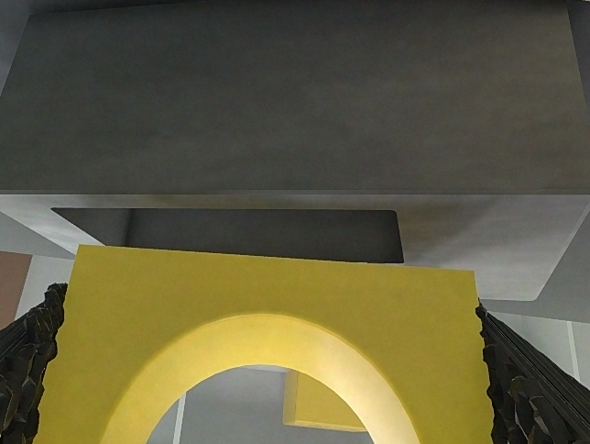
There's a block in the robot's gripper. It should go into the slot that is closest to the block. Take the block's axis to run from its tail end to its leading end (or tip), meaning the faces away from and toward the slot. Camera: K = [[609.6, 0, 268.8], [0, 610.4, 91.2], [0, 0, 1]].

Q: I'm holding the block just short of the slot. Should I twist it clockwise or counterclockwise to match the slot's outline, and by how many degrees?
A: Counterclockwise, 14 degrees.

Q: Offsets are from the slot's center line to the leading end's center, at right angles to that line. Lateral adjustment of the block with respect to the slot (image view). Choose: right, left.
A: Left

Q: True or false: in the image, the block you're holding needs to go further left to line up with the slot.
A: True

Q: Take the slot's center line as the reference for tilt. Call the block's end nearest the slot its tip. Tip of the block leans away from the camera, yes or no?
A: Yes

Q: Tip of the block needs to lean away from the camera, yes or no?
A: No

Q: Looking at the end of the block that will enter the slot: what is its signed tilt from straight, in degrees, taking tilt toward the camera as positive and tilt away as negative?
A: -7°

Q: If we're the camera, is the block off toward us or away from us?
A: toward us
